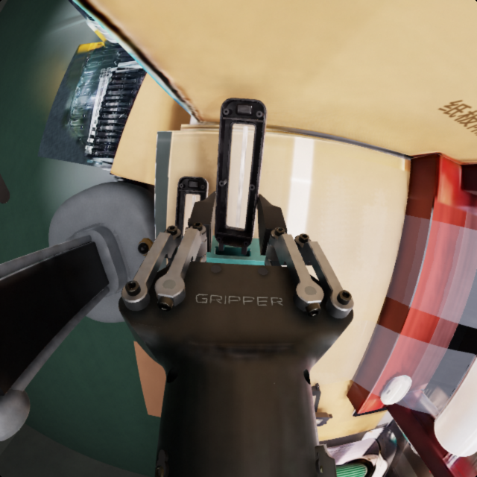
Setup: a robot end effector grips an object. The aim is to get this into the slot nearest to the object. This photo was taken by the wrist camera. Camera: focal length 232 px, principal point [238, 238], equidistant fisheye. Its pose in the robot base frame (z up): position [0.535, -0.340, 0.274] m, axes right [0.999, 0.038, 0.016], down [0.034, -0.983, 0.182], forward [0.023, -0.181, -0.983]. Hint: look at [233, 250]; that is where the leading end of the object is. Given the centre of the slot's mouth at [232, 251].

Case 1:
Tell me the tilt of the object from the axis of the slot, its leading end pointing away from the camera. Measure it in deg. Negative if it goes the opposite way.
0
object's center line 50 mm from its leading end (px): [237, 195]
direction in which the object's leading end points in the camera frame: [-0.08, 0.86, 0.50]
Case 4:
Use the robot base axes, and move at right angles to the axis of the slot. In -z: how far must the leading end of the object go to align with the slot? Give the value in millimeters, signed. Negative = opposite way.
4.9
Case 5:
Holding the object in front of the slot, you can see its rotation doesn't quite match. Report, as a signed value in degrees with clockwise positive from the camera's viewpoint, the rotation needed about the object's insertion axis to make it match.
-11 degrees
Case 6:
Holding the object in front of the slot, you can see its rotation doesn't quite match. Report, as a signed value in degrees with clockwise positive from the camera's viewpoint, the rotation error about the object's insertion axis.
+11 degrees
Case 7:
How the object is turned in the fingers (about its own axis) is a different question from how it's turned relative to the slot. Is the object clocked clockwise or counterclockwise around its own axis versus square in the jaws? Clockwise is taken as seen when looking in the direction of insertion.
clockwise
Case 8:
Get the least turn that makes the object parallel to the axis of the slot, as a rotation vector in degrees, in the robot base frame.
[0, 0, 0]
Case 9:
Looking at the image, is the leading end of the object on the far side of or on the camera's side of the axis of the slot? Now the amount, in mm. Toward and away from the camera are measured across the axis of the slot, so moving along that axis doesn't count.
camera's side, 5.2 mm
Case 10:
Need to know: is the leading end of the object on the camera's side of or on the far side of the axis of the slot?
camera's side
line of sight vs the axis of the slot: 56°
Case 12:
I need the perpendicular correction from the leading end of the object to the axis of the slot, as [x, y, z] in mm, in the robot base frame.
[0.1, 1.8, -4.9]
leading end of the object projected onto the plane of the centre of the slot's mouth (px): [232, 254]
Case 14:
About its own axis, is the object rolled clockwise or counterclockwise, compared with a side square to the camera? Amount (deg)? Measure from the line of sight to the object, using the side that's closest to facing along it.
clockwise, 9°
